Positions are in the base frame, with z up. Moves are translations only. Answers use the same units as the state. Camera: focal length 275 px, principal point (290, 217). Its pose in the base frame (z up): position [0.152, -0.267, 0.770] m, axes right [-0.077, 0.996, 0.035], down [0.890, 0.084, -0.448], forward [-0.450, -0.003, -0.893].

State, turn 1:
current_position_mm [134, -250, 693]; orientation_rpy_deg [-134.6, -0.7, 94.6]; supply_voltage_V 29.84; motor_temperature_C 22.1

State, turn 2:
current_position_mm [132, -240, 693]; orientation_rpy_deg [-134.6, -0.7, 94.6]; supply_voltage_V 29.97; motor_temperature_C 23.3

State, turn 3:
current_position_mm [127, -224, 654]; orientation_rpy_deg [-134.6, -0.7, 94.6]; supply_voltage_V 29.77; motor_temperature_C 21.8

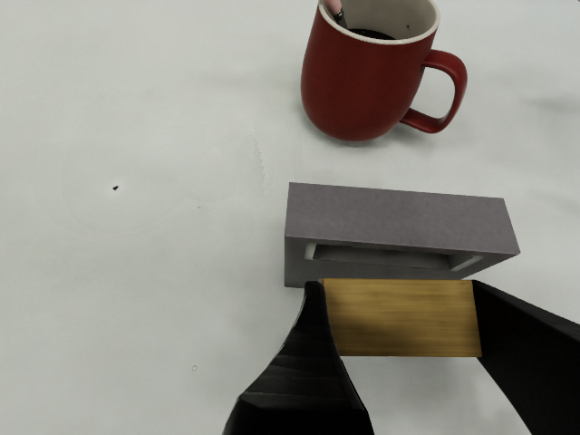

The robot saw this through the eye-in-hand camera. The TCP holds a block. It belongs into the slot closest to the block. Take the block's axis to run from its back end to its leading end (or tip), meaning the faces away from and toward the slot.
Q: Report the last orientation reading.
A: [-134.6, -0.7, 94.6]

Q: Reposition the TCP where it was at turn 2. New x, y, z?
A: [132, -240, 693]
